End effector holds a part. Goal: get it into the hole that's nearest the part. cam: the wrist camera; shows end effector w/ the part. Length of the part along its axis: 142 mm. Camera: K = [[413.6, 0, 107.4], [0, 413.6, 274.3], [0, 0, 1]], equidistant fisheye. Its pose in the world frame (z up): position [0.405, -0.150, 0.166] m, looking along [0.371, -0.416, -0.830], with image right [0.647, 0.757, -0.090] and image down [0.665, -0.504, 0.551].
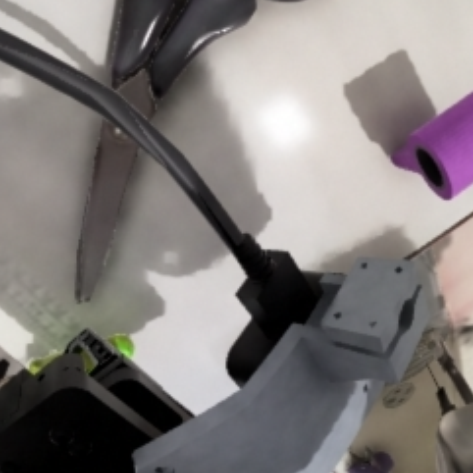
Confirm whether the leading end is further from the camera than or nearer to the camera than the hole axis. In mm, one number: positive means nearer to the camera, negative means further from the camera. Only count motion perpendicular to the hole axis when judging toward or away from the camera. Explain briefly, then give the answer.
Leading end at (129, 345), hole at (429, 168)
Gap along the axis ≈ 141.4 mm
Pushed straight in, it lands at (422, 164)
Its miss has a component of 4.0 px further from the camera
Scale that way ≈ 0.87 px/mm
Offset = 4.0 / 0.87 = 4.6 mm
So: -4.6

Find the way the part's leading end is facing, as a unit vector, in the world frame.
[-0.03, 0.95, 0.30]

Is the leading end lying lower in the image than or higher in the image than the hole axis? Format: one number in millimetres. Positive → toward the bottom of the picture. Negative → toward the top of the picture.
-2.5

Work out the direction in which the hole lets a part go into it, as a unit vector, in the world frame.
[0.00, 1.00, 0.00]

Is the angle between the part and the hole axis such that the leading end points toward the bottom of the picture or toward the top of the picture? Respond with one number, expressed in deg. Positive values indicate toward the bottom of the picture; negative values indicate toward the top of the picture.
9

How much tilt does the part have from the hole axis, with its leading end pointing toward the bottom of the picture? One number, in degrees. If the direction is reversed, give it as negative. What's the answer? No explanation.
9

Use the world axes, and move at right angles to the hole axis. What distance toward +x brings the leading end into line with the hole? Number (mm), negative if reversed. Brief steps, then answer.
Move toward the bottom of the picture ≈ 2.5 mm, along [0.81, 0.00, 0.58]
Move further from the camera ≈ -4.5 mm, along [0.58, 0.00, -0.81]
x: 2.5 × 0.81 + -4.5 × 0.58 = -0.6 mm
So: -0.6

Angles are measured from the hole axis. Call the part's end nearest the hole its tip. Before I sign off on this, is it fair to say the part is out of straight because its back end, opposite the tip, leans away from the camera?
Yes

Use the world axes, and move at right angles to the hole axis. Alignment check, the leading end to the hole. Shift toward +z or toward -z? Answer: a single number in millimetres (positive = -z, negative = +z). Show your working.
Move toward the bottom of the picture ≈ 2.5 mm, along [0.81, 0.00, 0.58]
Move further from the camera ≈ -4.5 mm, along [0.58, 0.00, -0.81]
z: 2.5 × 0.58 + -4.5 × -0.81 = 5.1 mm
So: -5.1

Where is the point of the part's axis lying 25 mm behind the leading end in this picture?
(91, 357)

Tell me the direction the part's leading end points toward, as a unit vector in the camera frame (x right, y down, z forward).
[0.68, -0.34, -0.65]
